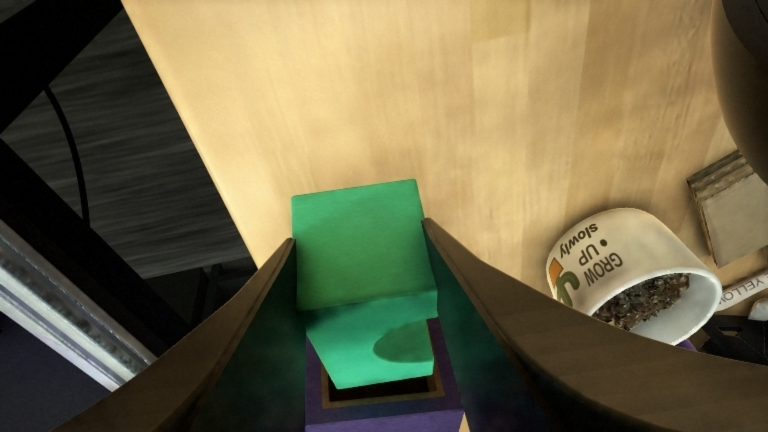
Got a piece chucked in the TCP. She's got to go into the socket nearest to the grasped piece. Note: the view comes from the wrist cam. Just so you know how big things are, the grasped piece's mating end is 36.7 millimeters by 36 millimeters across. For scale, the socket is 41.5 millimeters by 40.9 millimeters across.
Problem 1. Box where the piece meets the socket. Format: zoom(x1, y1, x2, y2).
zoom(170, 22, 580, 432)
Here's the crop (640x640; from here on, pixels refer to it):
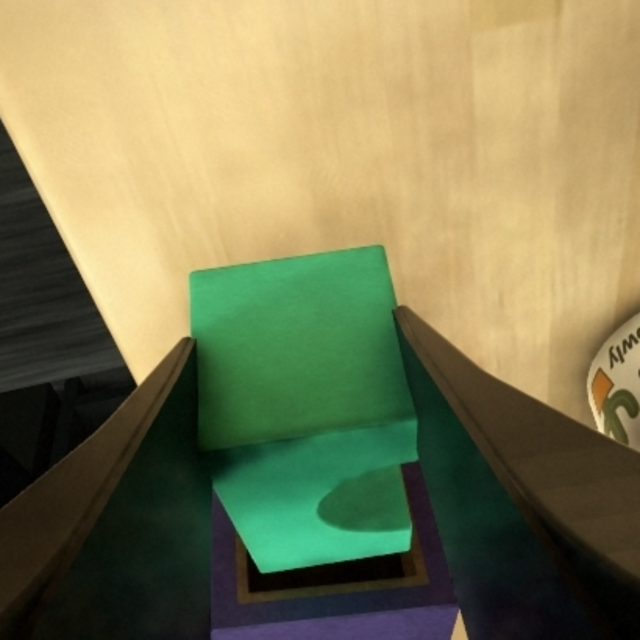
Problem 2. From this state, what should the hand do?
Swing the piece's rear end 4.6° right and 16.1° away from the camera, pivoting on its leading end. Then slide it straight in.
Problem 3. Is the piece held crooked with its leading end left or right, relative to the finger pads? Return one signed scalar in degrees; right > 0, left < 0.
-0.9
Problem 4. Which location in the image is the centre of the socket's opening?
(324, 512)
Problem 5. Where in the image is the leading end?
(326, 491)
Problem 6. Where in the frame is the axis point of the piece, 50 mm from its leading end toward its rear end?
(309, 403)
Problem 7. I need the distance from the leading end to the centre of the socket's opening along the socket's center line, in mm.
9.5 mm
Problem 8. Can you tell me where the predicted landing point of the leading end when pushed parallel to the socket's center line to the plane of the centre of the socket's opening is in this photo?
(325, 512)
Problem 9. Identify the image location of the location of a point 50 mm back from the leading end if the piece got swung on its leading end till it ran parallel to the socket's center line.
(332, 348)
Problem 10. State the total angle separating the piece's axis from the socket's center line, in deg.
16.7°
